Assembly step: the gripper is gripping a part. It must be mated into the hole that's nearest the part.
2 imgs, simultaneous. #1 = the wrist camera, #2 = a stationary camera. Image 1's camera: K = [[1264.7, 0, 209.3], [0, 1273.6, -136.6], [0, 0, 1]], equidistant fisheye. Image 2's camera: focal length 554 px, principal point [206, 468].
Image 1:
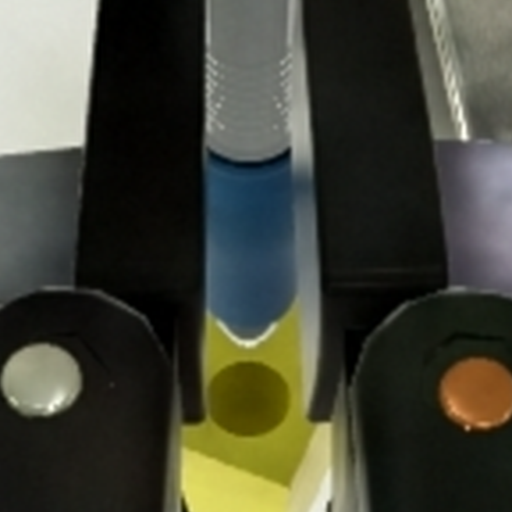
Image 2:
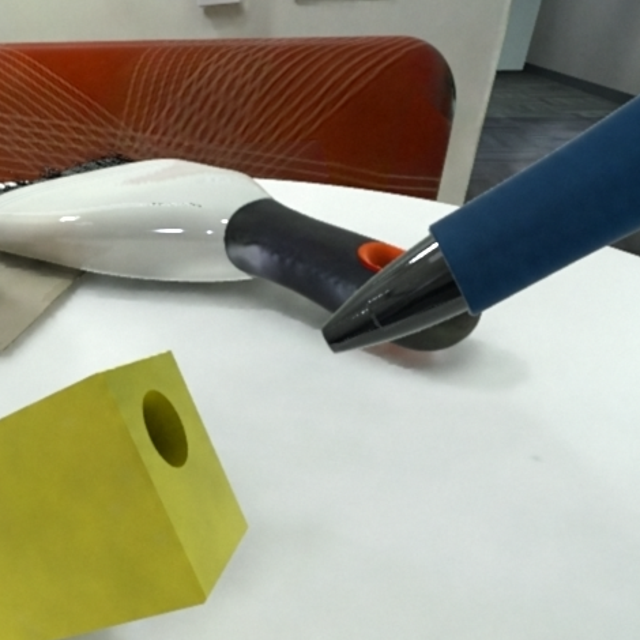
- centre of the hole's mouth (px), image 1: [248, 398]
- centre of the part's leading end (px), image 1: [247, 331]
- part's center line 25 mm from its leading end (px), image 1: [249, 250]
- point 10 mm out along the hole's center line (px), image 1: [248, 368]
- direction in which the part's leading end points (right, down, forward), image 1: [0.02, 0.66, 0.75]
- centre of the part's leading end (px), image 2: [327, 340]
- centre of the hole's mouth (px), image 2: [166, 428]
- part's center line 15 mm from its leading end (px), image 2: [445, 274]
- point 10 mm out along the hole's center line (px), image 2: [226, 404]
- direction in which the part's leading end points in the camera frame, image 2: [-0.80, 0.40, 0.45]
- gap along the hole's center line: 26.1 mm
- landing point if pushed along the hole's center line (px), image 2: [156, 412]
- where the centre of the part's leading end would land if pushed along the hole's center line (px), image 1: [246, 416]
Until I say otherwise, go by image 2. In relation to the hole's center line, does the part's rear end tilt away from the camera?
no
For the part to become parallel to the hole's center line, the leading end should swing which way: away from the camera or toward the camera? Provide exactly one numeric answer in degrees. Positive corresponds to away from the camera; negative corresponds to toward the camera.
-3
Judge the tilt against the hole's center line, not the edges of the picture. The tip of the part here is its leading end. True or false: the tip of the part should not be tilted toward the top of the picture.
False
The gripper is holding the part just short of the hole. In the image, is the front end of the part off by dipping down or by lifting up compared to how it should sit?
down
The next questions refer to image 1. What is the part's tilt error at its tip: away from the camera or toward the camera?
The tip is off by 7° away from the camera.
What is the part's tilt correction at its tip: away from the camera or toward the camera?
The tip needs 7° toward the camera.
